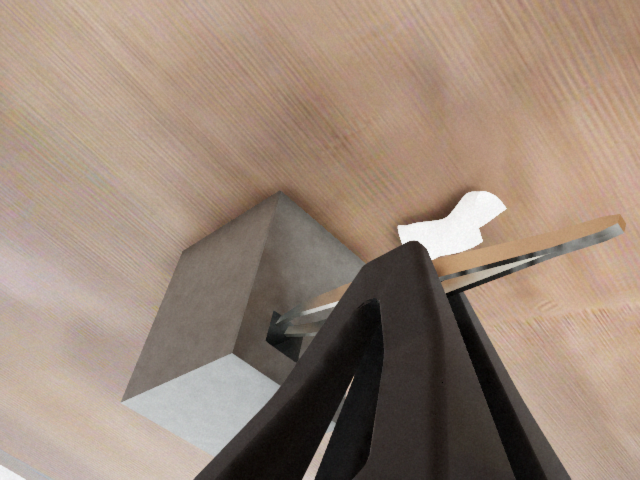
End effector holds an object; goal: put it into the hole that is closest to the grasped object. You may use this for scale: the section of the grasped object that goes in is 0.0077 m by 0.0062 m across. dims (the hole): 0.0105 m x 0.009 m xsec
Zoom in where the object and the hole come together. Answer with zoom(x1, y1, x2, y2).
zoom(210, 280, 330, 400)
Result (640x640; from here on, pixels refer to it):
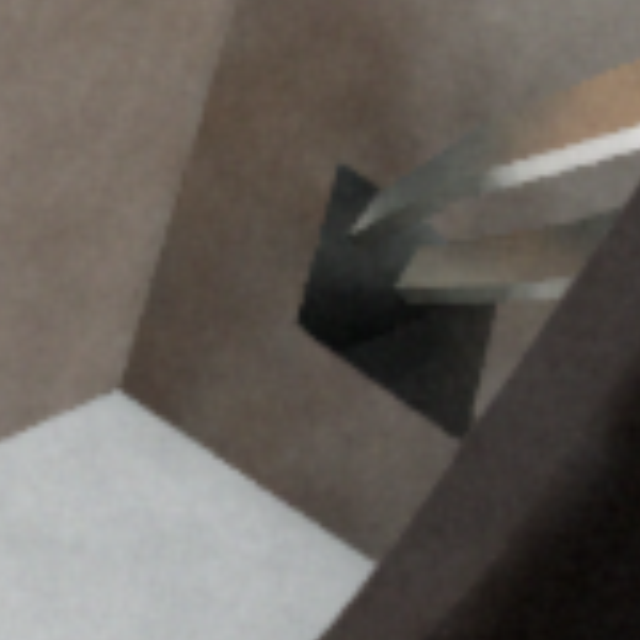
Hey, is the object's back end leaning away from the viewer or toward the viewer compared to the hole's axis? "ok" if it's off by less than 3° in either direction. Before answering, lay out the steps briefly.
Leading end at [391, 249]
10 mm back along its center line: [540, 203]
If it were straight, that would be at [551, 177]
The difference has a component of 17.9 px toward the viewer
At about 14.98 px/mm, that's 17.9 / 14.98 = 1.2 mm
Its back end leans asin(1.2 / 10) = 7° that way, so its leading end points away from the viewer
So: Toward
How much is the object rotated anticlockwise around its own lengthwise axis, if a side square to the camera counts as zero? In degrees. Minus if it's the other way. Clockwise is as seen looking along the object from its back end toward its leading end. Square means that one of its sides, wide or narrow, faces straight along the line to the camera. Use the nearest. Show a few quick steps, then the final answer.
Across its leading end, its midline runs from [357, 212] to [424, 287]
Square to the camera, that would run from [375, 198] to [406, 301]
So it's rolled about 32° anticlockwise
So: +32
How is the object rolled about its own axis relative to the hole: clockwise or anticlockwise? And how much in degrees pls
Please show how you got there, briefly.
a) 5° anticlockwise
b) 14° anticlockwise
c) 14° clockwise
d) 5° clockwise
Across its leading end, its midline runs from [357, 212] to [424, 287]
Matched to the hole, that would run from [352, 222] to [429, 276]
So it's rolled about 14° clockwise
So: c
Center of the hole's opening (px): [402, 302]
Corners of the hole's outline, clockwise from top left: [339, 159], [502, 280], [465, 446], [295, 325]
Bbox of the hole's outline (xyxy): [295, 159, 502, 446]
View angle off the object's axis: 41°
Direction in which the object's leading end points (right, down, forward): [-0.67, 0.28, 0.69]
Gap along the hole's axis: 1.4 mm
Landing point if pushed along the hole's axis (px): [370, 259]
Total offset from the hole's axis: 2.4 mm
